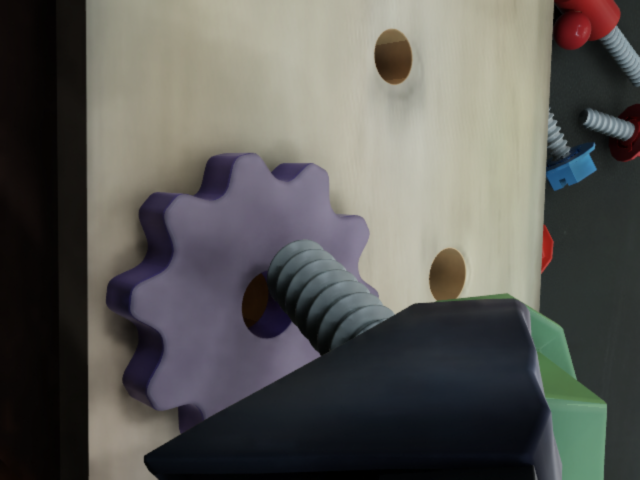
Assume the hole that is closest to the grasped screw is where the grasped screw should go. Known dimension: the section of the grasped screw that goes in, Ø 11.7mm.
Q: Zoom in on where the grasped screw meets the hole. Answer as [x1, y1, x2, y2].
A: [170, 130, 440, 400]
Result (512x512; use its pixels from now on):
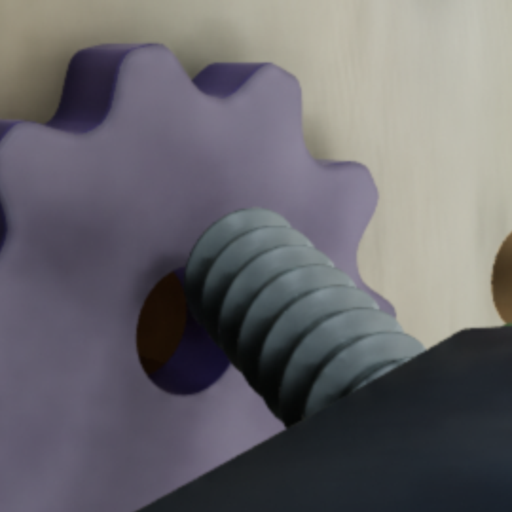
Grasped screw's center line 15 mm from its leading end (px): [311, 335]
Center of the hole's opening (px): [191, 330]
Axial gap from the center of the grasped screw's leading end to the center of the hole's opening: 8 mm
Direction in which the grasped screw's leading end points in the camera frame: [-0.41, -0.37, 0.84]
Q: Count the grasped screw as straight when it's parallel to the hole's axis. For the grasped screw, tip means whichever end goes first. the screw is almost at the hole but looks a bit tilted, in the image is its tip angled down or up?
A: its tip is angled up.
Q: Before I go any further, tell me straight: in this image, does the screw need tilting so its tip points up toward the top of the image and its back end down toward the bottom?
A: No
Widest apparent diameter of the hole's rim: 130 px
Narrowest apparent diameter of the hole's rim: 102 px
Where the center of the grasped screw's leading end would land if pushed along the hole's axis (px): [186, 250]
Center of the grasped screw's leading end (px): [238, 259]
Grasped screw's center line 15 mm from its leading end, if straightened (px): [356, 279]
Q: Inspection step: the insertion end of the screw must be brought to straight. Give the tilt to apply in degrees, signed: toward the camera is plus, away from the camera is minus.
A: 11°
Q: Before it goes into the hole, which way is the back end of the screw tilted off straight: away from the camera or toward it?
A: The back end is tilted 11° toward the camera.
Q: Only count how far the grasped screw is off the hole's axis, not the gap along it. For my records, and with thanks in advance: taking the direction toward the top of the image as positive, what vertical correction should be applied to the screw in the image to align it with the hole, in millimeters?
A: -7 mm
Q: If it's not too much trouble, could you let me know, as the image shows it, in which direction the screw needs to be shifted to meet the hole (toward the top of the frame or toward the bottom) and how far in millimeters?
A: Toward the bottom of the frame, 7 mm
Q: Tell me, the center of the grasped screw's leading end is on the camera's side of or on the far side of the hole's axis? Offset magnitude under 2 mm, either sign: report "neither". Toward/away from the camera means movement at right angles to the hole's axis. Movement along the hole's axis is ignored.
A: Camera's side
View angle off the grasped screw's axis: 33°
